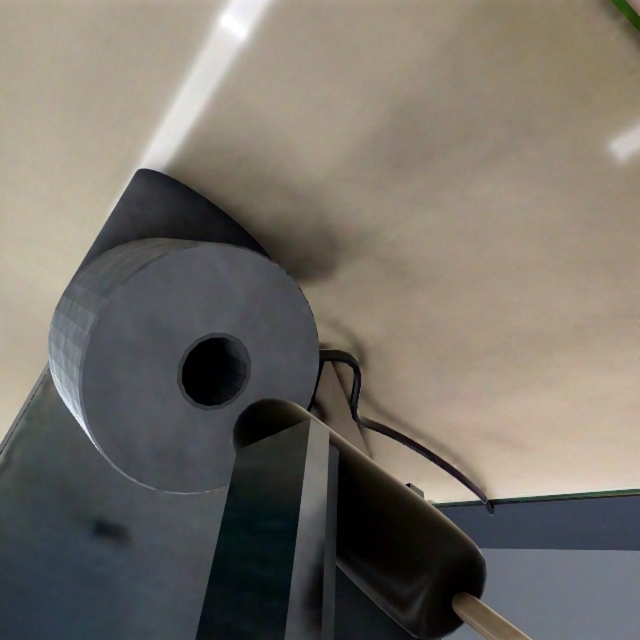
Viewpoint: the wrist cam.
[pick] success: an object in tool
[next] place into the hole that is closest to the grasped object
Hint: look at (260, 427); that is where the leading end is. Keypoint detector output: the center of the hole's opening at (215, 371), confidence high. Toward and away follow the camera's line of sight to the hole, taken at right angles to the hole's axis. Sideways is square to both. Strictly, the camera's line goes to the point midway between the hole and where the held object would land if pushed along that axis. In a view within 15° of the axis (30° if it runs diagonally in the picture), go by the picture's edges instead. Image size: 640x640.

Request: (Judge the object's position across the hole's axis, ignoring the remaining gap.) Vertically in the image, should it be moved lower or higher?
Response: Higher
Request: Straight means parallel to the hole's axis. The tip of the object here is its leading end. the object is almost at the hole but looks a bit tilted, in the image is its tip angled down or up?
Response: its tip is angled up.
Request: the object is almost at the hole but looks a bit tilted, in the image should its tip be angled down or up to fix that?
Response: its tip should be angled down.
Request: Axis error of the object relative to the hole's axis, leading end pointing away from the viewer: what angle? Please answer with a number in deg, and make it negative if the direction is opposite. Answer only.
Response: 0
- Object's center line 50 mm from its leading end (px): (436, 581)
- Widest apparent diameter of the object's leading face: 69 px
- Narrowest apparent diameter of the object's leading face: 55 px
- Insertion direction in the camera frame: [-0.57, -0.15, 0.81]
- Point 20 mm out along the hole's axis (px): (255, 393)
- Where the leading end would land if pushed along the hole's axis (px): (207, 393)
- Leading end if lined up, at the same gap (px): (269, 401)
